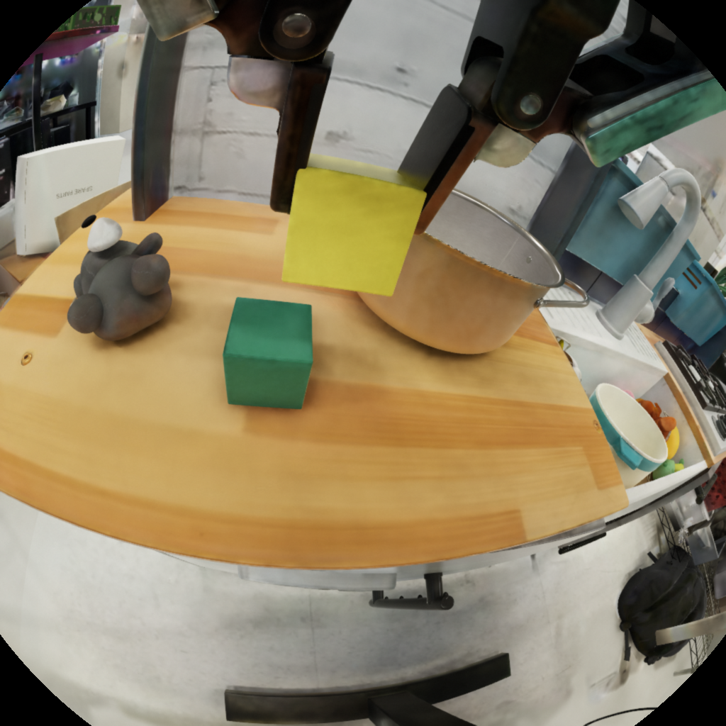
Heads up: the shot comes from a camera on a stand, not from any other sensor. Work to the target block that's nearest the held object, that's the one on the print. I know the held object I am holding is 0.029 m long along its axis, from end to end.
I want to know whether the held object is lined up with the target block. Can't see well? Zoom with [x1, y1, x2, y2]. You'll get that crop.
[190, 150, 480, 440]
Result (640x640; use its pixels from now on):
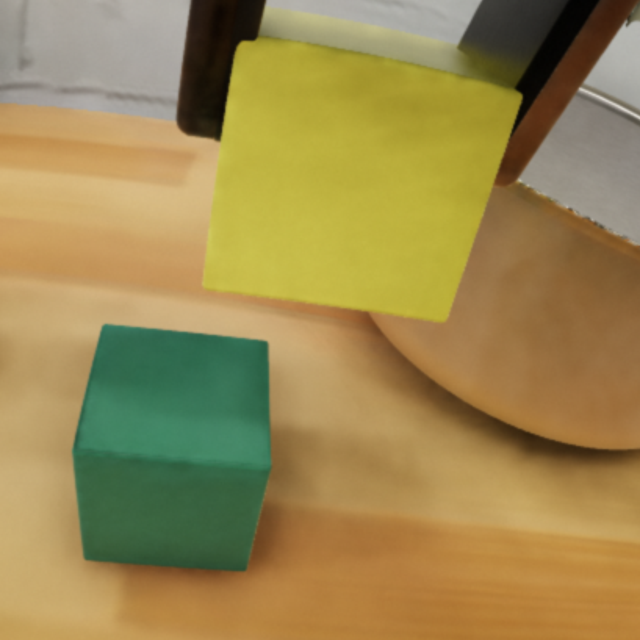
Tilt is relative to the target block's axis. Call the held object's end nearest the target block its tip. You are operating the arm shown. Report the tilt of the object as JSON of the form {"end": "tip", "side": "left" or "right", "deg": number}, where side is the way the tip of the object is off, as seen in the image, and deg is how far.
{"end": "tip", "side": "right", "deg": 2}
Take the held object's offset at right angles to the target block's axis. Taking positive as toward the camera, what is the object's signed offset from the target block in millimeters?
-1 mm
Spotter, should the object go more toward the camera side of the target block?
Yes
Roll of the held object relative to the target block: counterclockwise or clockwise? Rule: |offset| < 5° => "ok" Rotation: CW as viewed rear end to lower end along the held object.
ok
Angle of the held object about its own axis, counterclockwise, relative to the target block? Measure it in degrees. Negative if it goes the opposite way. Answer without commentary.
-3
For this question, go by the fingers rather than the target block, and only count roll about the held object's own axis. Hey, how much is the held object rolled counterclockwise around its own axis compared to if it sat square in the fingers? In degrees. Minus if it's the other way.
-2
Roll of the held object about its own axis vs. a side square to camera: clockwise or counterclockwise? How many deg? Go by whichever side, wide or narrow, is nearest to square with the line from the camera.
counterclockwise, 7°
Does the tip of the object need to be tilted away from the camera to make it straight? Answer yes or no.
yes
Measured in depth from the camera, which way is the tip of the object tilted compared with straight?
Toward the camera
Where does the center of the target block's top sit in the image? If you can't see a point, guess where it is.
(178, 388)
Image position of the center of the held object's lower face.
(322, 252)
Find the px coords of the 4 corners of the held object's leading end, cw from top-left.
(223, 197), (412, 226), (446, 326), (201, 292)
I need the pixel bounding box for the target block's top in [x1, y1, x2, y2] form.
[69, 321, 273, 469]
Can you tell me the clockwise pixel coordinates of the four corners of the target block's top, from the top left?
(101, 321), (270, 338), (273, 469), (69, 452)
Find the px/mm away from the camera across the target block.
4.5
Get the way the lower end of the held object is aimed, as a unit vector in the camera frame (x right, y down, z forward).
[-0.23, 0.71, 0.66]
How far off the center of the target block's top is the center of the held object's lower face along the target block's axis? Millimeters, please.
28 mm
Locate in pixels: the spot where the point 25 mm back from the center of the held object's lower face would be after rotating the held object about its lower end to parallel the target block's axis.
(374, 77)
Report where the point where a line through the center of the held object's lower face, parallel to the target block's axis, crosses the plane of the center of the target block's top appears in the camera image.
(282, 402)
